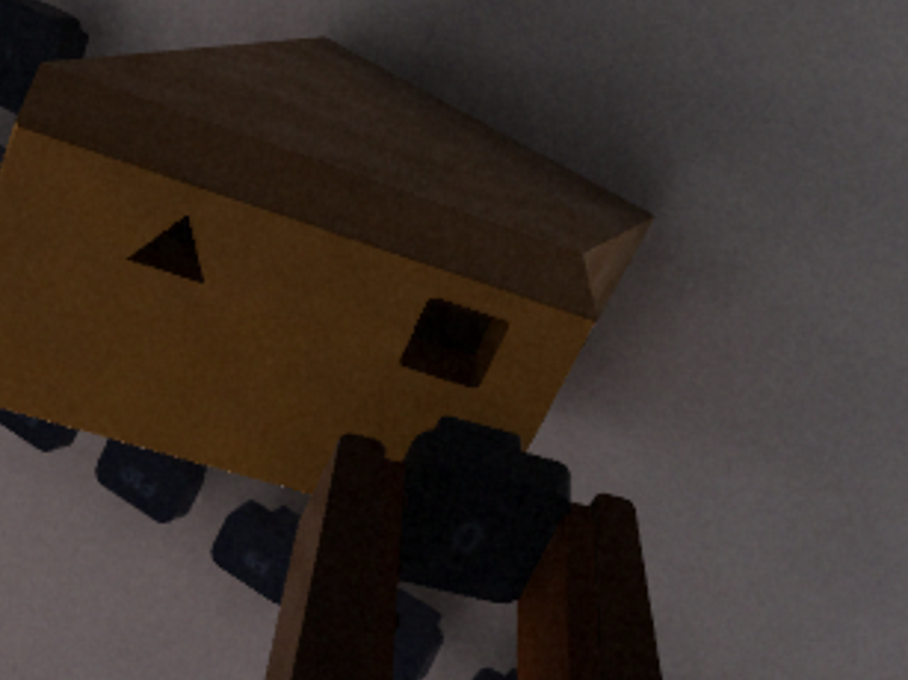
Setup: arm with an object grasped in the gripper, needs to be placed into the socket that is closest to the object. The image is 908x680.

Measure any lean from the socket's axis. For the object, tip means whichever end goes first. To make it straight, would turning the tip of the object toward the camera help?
No
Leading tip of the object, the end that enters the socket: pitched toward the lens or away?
Toward the lens
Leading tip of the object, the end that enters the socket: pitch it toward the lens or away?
Away
